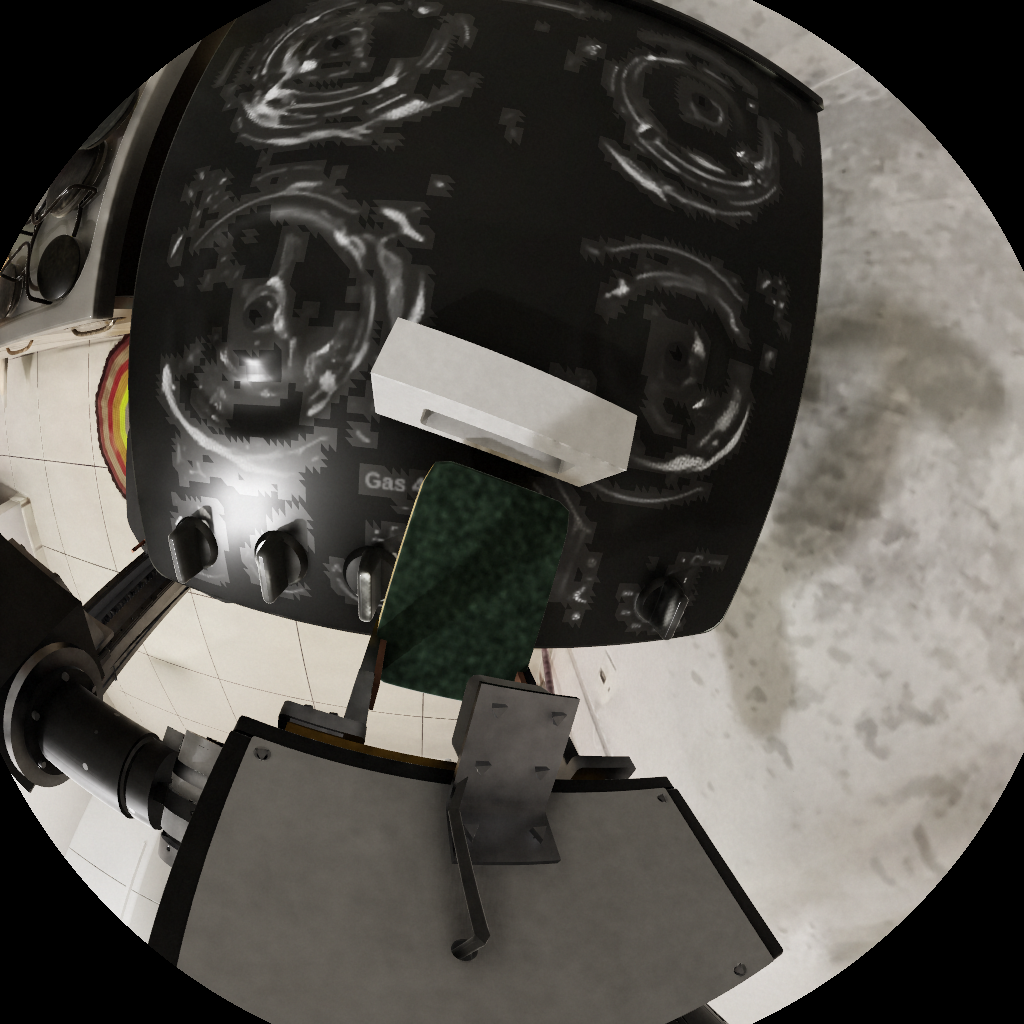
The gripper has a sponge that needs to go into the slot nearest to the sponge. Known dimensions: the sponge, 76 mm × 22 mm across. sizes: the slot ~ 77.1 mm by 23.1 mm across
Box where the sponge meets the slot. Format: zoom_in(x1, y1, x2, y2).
zoom_in(250, 340, 660, 750)
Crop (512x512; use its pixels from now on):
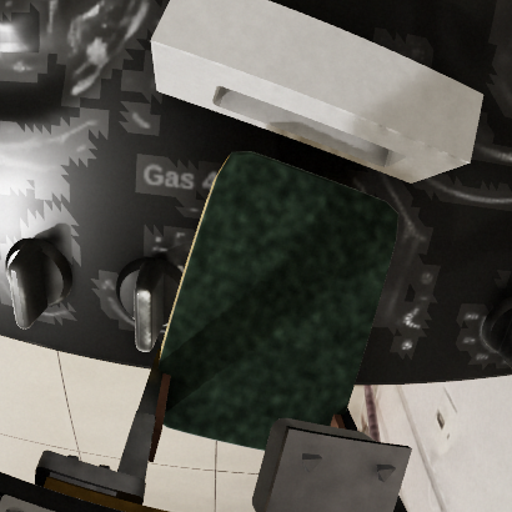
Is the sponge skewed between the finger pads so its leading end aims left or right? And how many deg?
0°
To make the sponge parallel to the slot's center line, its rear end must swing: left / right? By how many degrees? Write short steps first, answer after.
Leading end at (314, 178)
50 mm back along its center line: (278, 298)
If it were straight, that would be at (279, 298)
The difference has a component of 0.8 px left
At about 2.56 px/mm, that's 0.8 / 2.56 = 0.3 mm
Its rear end leans asin(0.3 / 50) = 0° that way
Answer: 0°
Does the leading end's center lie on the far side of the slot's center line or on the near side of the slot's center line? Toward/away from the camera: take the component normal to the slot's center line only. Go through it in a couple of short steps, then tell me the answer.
Leading end at (314, 178), slot at (307, 129)
Gap along the axis ≈ 14.9 mm
Pushed straight in, it lands at (325, 145)
Its miss has a component of 10.4 px to the far side
Scale that way ≈ 0.8 px/mm
Offset = 10.4 / 0.8 = 13.0 mm
Answer: Far side
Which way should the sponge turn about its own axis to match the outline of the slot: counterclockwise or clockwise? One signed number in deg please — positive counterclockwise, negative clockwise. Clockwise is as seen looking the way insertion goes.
+1
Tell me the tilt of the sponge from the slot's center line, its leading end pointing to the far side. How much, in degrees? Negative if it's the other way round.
-1
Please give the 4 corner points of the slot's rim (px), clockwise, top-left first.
(216, 84), (408, 157), (385, 168), (212, 104)
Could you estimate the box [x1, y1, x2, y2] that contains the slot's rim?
[212, 84, 408, 168]
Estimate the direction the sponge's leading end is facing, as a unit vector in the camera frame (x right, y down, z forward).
[0.28, -0.94, 0.17]
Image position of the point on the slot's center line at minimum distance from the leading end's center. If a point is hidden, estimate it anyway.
(296, 164)
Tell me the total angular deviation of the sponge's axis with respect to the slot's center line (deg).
1°
